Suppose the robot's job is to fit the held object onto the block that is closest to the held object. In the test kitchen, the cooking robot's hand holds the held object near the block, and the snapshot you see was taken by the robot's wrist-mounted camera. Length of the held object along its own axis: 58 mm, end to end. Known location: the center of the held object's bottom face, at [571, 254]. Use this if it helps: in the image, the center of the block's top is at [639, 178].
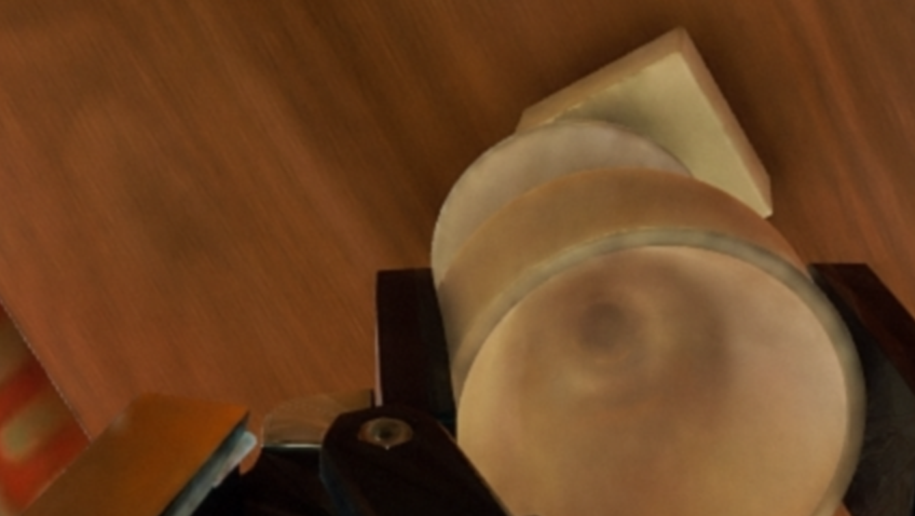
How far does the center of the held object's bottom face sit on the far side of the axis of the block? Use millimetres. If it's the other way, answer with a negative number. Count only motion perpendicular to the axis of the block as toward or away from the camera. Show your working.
Leading end at [571, 254], block at [639, 178]
Gap along the axis ≈ 10.3 mm
Pushed straight on, it lands at [577, 227]
Its miss has a component of 58.6 px away from the camera
Scale that way ≈ 6.11 px/mm
Offset = 58.6 / 6.11 = 9.6 mm
Answer: +9.6
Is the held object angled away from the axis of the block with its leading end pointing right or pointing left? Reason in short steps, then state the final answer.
Leading end at [571, 254]
50 mm back along its center line: [639, 402]
If it were straight, that would be at [532, 434]
The difference has a component of 99.8 px right
At about 8.96 px/mm, that's 99.8 / 8.96 = 11.1 mm
Its rear end leans asin(11.1 / 50) = 13° that way, so its leading end points left
Answer: left
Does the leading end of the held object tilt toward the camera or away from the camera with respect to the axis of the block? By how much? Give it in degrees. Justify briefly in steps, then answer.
Leading end at [571, 254]
50 mm back along its center line: [639, 402]
If it were straight, that would be at [532, 434]
The difference has a component of 43.1 px toward the camera
At about 7.62 px/mm, that's 43.1 / 7.62 = 5.7 mm
Its rear end leans asin(5.7 / 50) = 7° that way, so its leading end points away from the camera
Answer: away, 7 degrees
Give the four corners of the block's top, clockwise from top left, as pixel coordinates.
[506, 141], [680, 48], [775, 215], [602, 296]
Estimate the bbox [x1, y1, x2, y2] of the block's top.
[506, 48, 775, 296]
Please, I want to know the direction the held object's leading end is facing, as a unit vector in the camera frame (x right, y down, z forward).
[-0.03, -0.31, 0.95]
